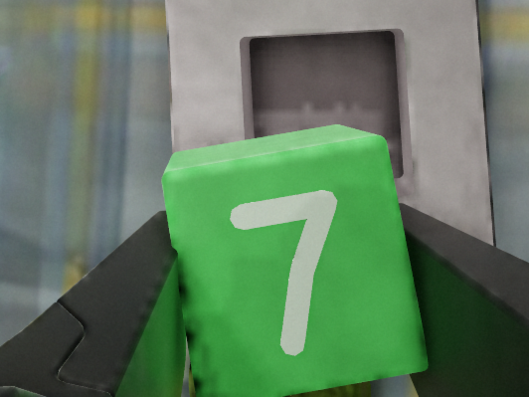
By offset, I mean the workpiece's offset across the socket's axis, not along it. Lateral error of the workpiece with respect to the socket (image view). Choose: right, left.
Left
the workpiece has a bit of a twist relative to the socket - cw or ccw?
ccw
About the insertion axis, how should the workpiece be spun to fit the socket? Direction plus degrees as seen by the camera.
CW 7°
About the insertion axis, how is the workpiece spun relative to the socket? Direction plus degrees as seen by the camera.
CCW 7°
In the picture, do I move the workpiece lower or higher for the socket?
Move it higher in the picture.
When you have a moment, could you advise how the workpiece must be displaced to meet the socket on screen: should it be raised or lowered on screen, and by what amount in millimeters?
Raised, 17.4 mm
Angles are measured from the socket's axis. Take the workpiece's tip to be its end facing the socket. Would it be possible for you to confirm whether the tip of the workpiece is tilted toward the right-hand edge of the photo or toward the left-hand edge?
It is tilted toward the left-hand edge.
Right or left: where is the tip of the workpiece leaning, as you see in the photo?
left
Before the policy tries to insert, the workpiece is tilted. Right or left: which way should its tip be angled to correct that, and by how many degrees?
Right, 10 degrees
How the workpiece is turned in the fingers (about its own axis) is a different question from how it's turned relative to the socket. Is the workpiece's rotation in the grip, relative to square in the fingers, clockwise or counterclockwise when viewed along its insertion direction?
Counterclockwise
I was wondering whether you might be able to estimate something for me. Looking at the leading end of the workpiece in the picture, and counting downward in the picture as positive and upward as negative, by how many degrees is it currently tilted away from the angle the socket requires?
+3°
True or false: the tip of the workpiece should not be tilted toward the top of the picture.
False
